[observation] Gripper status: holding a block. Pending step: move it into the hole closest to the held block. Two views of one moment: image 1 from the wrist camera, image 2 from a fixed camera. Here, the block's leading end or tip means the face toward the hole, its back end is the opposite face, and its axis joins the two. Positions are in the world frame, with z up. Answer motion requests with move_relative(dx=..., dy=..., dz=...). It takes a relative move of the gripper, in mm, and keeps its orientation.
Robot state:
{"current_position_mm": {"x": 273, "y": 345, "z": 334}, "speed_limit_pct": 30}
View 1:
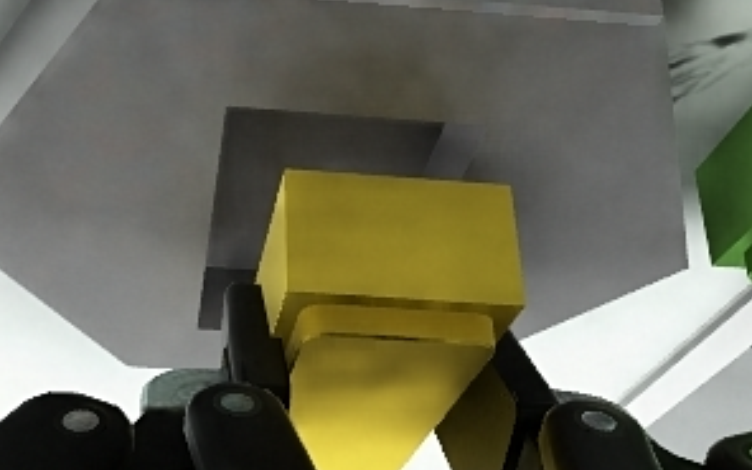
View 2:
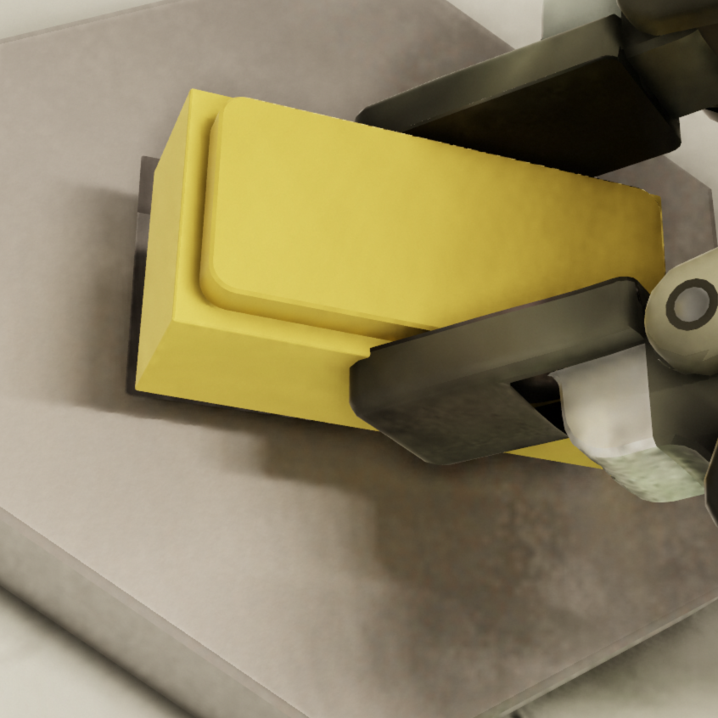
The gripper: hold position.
move_relative(dx=0, dy=0, dz=0)
